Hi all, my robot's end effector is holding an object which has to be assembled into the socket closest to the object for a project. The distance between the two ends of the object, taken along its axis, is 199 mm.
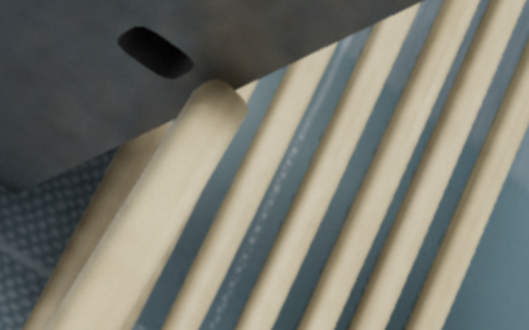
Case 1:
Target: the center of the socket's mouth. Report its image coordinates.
(155, 53)

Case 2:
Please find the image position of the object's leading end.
(222, 99)

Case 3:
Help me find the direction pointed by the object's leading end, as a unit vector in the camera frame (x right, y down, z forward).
[0.40, -0.72, 0.57]

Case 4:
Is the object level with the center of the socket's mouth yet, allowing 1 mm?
Yes

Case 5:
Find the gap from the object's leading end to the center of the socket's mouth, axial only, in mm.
1.0 mm

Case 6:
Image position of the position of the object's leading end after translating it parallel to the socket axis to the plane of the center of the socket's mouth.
(225, 92)

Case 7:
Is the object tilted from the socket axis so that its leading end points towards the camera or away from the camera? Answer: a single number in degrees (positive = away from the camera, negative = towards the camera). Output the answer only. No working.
14.8

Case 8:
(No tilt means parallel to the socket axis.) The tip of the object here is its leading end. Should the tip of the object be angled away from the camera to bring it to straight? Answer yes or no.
no

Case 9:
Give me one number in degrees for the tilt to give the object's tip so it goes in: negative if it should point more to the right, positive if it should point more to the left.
+3.9°

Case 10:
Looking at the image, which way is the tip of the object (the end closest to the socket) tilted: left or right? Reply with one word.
right
